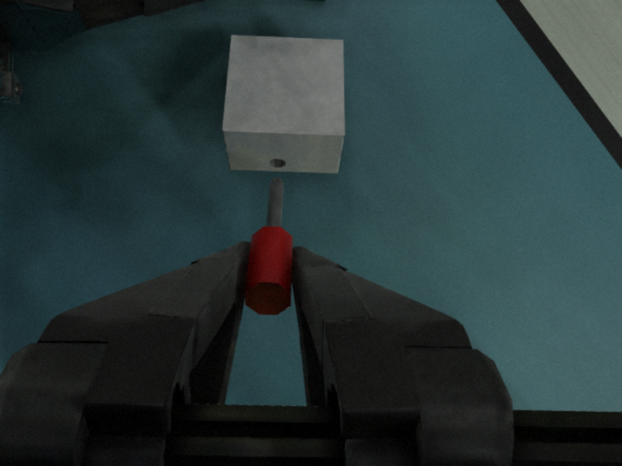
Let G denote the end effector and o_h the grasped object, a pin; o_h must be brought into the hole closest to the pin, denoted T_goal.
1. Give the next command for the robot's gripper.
Swing the pin's tail end 28.7 degrees away from the viewer, pivoting on its leading end. Move the pin 6.9 mm away from the viewer. Then guide it straight in.
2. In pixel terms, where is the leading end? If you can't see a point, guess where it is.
(277,179)
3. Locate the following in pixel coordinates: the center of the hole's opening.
(277,163)
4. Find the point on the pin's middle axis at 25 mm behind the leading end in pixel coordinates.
(274,218)
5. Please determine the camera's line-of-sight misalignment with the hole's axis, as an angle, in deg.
58.9
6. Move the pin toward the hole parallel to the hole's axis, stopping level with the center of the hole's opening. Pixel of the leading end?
(278,153)
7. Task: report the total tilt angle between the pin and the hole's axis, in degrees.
28.8
